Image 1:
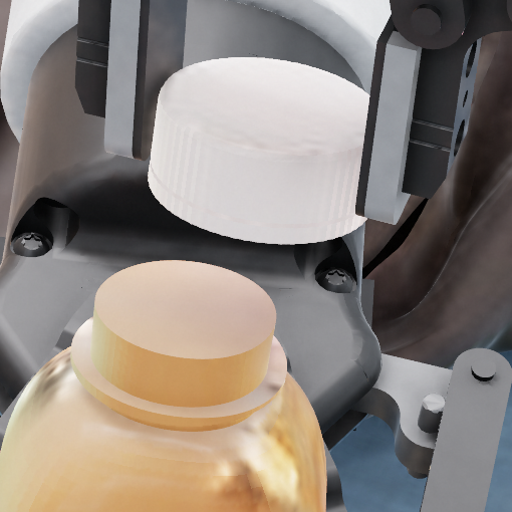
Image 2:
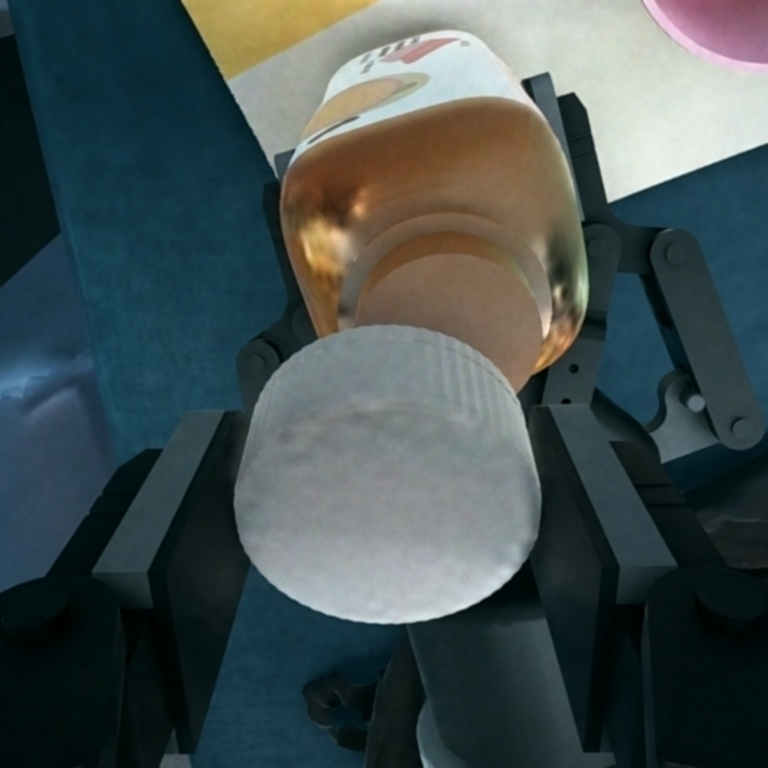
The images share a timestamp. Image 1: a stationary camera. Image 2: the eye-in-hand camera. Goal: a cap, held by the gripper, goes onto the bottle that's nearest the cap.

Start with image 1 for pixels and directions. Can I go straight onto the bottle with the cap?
No. Swing the cap's rear end 4 deg closer to the camera, pivoting on its leading end. Move the cap 10.1 mm left. Then slide it straight on.
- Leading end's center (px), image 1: (259, 191)
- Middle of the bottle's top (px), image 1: (186, 308)
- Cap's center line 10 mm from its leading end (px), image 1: (267, 139)
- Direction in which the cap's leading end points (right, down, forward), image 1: [-0.10, 0.88, 0.46]
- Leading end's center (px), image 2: (388, 442)
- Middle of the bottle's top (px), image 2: (446, 343)
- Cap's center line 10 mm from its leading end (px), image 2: (387, 489)
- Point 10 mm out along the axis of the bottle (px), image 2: (450, 373)
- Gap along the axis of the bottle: 25.1 mm
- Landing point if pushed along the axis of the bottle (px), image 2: (388, 358)
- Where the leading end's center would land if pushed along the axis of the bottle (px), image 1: (243, 314)

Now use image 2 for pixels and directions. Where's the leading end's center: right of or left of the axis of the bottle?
Left

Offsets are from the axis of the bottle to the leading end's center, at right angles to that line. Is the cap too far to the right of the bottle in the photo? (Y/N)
N
